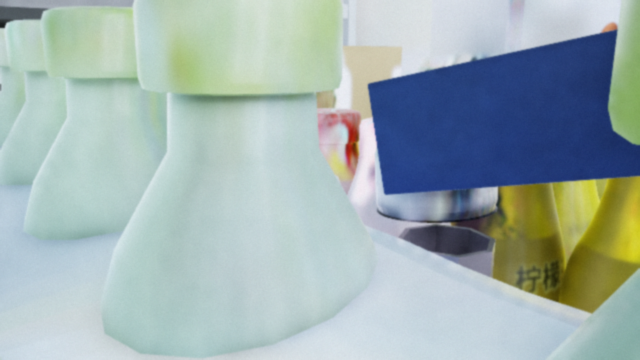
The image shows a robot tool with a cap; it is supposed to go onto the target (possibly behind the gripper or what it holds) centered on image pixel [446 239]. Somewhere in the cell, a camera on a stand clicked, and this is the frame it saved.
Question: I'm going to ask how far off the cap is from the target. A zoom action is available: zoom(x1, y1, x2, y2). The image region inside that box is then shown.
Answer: zoom(300, 150, 510, 360)
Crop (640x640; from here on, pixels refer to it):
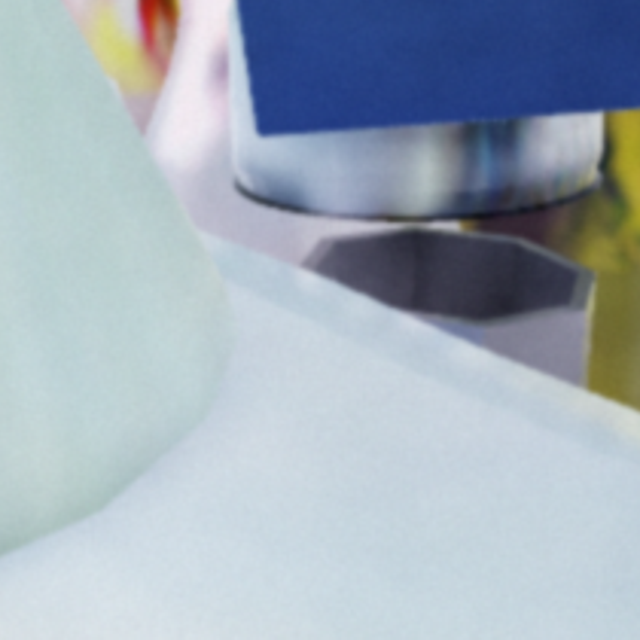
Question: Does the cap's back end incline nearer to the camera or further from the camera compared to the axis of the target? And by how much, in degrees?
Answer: Further, 2°
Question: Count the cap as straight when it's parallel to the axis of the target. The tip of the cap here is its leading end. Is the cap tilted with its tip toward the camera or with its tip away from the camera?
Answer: It's tilted 2° with its tip toward the camera.
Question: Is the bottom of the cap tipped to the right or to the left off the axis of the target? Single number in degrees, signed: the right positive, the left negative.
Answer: +4
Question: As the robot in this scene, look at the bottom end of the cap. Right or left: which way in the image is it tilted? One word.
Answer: right
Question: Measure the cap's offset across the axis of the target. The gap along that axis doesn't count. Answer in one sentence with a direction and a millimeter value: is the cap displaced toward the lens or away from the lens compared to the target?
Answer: It is displaced 1.6 mm away from the lens.
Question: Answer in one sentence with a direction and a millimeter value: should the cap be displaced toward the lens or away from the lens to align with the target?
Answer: It should be displaced 1.6 mm toward the lens.
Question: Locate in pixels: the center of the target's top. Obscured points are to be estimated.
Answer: (445, 271)
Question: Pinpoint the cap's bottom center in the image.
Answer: (413, 176)
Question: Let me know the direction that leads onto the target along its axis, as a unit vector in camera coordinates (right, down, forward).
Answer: [0.00, 0.97, 0.23]
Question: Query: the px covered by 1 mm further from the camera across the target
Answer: 3.7
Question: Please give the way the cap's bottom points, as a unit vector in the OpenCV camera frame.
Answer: [0.06, 0.98, 0.17]
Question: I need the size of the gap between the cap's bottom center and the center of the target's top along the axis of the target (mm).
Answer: 8.2 mm
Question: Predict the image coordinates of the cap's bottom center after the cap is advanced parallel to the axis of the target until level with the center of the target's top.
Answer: (408, 262)
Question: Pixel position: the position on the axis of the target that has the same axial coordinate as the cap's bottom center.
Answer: (450, 183)
